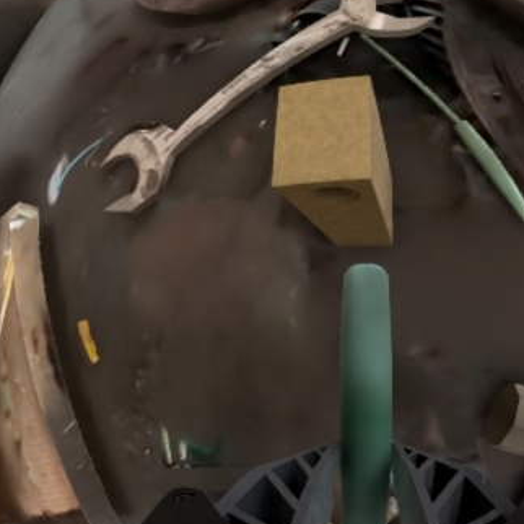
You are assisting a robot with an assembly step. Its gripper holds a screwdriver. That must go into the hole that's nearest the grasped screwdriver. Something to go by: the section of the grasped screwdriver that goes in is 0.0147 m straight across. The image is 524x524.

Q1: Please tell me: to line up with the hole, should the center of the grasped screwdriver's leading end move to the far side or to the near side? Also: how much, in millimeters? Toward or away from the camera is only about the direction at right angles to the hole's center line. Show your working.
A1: Leading end at x=365, y=265, hole at x=334, y=196
Gap along the axis ≈ 22.0 mm
Pushed straight in, it lands at x=365, y=200
Its miss has a component of 4.4 px to the far side
Scale that way ≈ 1.01 px/mm
Offset = 4.4 / 1.01 = 4.4 mm
=> near side, 4.4 mm
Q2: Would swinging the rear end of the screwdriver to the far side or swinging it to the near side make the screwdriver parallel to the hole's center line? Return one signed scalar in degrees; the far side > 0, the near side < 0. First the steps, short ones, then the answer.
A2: Leading end at x=365, y=265
50 mm back along its center line: x=365, y=424
If it were straight, that would be at x=364, y=420
The difference has a component of 5.8 px to the near side
At about 0.85 px/mm, that's 5.8 / 0.85 = 6.8 mm
Its rear end leans asin(6.8 / 50) = 8° that way, so its leading end points to the far side
=> 8
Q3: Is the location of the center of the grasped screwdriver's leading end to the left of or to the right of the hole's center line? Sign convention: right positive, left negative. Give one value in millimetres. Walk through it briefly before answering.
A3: Leading end at x=365, y=265, hole at x=334, y=196
Gap along the axis ≈ 22.0 mm
Pushed straight in, it lands at x=365, y=200
Its miss has a component of 31.9 px right
Scale that way ≈ 3.16 px/mm
Offset = 31.9 / 3.16 = 10.1 mm
=> 10.1
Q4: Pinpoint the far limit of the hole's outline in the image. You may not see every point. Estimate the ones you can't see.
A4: x=335, y=204
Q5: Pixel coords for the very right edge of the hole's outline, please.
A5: x=361, y=196
